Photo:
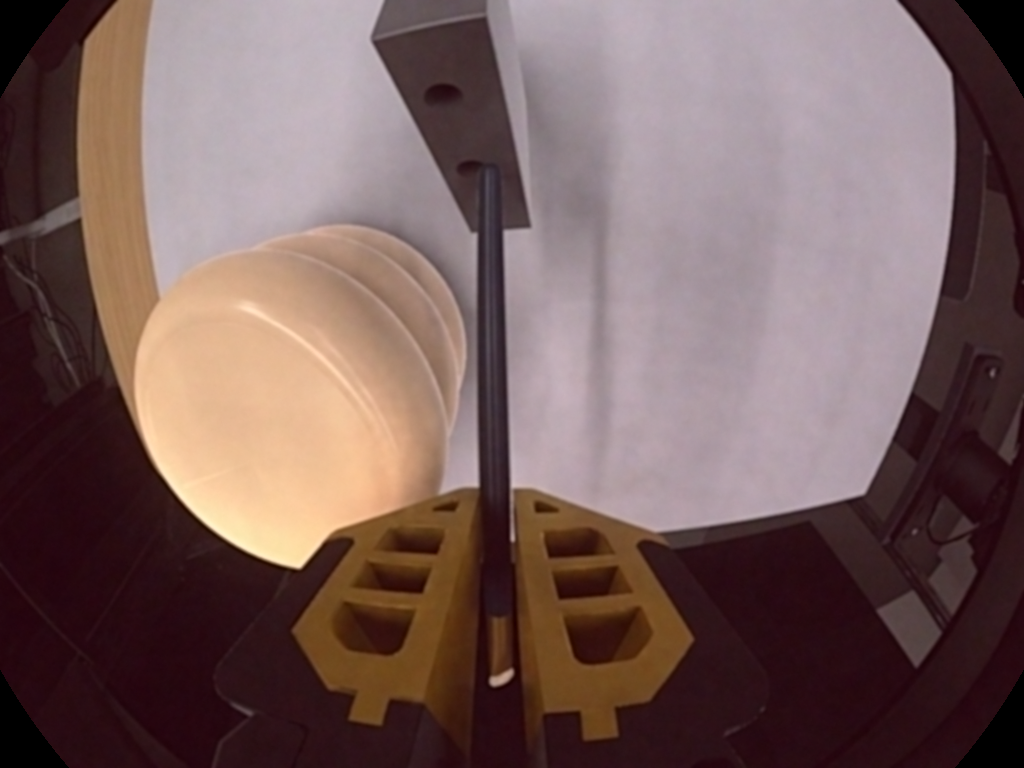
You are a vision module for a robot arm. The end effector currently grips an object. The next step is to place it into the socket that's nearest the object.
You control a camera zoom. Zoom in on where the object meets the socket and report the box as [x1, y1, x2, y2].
[360, 70, 600, 310]
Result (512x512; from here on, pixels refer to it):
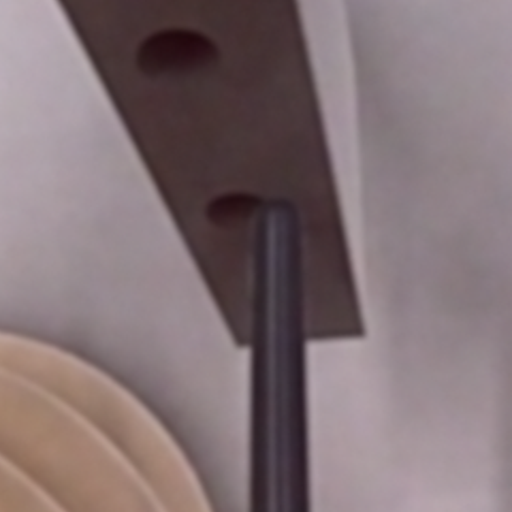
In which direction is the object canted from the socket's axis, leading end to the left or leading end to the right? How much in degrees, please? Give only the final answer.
1° left
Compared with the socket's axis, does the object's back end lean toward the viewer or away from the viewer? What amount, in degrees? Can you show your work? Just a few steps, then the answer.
If it were straight, the object would be seen about 52° from end-on
It's seen about 77° from end-on
Its back end leans 77 - 52 = 25° away from the viewer, so its leading end points toward the viewer
Answer: 25° away
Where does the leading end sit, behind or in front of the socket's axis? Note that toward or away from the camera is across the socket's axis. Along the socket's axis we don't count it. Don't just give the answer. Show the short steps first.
Leading end at (277, 199), socket at (238, 212)
Gap along the axis ≈ 3.4 mm
Pushed straight in, it lands at (277, 170)
Its miss has a component of 42.0 px toward the viewer
Scale that way ≈ 6.42 px/mm
Offset = 42.0 / 6.42 = 6.5 mm
Answer: in front
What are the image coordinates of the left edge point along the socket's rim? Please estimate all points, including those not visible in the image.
(204, 212)
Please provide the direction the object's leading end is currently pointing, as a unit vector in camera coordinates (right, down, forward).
[0.00, -0.95, -0.32]
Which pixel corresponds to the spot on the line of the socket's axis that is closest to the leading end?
(237, 240)
